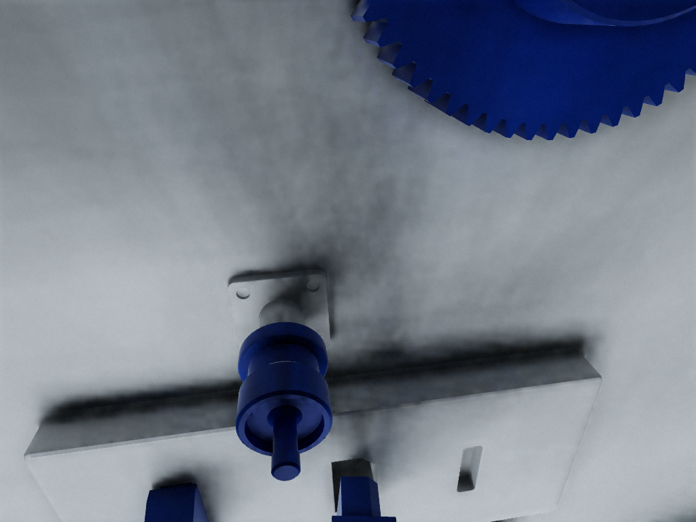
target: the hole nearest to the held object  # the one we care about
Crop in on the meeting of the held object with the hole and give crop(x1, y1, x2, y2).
crop(300, 412, 410, 522)
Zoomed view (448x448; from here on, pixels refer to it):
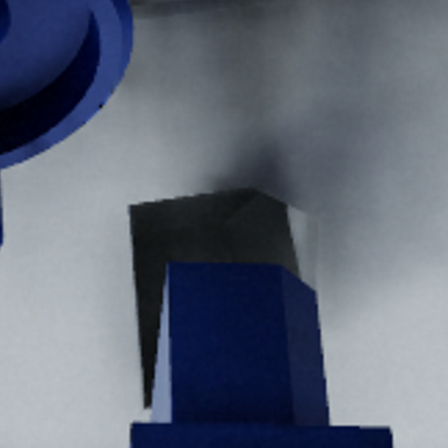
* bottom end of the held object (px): (229,368)
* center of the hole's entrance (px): (220,298)
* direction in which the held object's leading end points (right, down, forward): [-0.03, -0.43, 0.90]
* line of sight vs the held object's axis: 54.6°
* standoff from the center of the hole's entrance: 4 mm
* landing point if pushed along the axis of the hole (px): (219,305)

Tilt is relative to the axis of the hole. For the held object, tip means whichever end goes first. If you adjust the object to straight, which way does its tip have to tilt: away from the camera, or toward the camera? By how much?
Toward the camera, 4.9 degrees

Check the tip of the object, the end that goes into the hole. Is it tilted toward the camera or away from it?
Away from it

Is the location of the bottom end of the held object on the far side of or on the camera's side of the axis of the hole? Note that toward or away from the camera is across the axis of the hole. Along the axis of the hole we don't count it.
far side

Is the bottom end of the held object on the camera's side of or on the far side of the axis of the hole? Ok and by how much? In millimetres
far side, 1 mm
